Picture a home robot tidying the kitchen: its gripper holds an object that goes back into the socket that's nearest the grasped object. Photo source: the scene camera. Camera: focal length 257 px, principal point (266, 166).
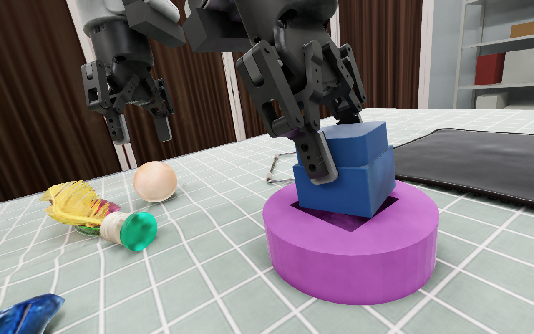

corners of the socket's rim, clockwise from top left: (288, 205), (336, 181), (399, 198), (351, 232)
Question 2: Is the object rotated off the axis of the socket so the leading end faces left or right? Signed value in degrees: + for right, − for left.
4
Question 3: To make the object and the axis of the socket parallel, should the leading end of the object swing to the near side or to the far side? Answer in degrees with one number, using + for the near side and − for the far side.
-2
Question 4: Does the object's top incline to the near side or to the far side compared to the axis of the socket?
far side
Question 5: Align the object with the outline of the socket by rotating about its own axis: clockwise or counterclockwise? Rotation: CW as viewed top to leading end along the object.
clockwise
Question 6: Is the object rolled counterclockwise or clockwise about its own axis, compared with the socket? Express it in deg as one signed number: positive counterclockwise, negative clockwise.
13
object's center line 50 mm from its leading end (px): (341, 141)
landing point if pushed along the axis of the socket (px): (348, 199)
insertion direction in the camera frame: [0.14, 0.94, 0.31]
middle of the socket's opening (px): (342, 202)
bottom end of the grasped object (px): (347, 196)
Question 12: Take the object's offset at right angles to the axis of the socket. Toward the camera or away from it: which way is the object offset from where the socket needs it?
Away
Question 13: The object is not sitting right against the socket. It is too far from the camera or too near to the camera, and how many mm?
Too far from the camera, by 4.6 mm.
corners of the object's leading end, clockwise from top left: (298, 207), (331, 181), (396, 185), (371, 218)
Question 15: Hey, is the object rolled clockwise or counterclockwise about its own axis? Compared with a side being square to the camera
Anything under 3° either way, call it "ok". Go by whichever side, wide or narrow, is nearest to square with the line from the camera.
clockwise
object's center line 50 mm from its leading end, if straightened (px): (345, 141)
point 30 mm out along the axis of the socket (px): (340, 170)
